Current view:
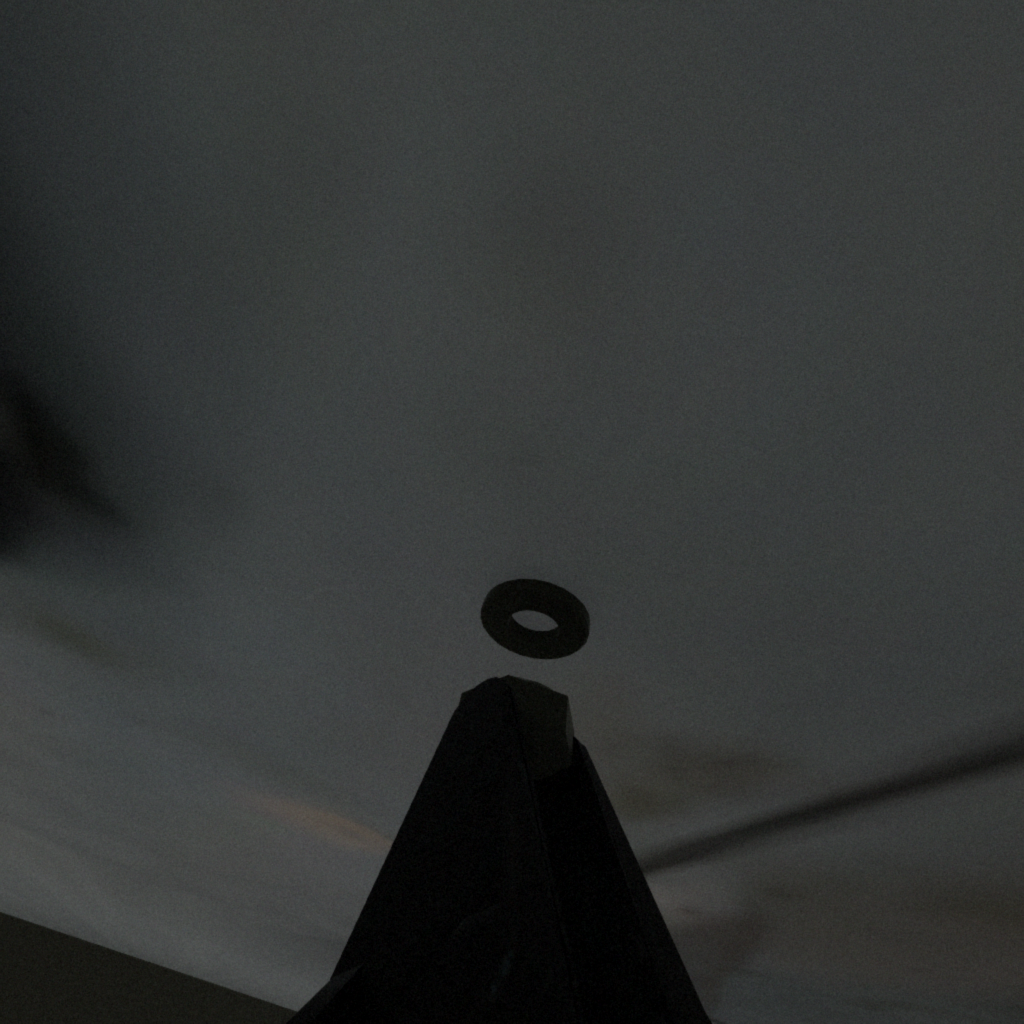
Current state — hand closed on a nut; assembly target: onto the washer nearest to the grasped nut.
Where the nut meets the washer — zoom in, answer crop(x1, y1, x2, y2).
crop(390, 480, 680, 770)
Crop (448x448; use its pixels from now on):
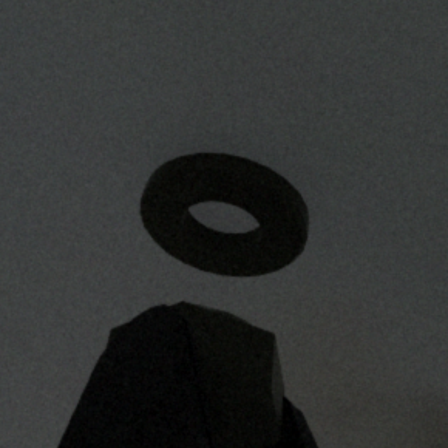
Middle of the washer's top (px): (221, 228)
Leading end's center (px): (200, 350)
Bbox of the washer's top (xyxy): [139, 170, 307, 278]
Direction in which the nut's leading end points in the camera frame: [0.14, -0.59, 0.80]
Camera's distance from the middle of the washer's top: 8.2 cm
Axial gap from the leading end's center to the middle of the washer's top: 14 mm
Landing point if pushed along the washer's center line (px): (227, 220)
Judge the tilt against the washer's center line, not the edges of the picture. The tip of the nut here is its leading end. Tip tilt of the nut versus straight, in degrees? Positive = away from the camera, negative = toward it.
+4°
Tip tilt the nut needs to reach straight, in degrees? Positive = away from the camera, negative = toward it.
-4°
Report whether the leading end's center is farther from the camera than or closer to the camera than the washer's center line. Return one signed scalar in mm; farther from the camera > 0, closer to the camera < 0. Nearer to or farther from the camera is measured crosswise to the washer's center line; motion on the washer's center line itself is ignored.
-2
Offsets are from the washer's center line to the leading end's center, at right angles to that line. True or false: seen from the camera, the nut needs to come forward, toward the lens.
False
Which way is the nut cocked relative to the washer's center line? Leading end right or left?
Left
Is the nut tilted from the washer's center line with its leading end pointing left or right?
Left
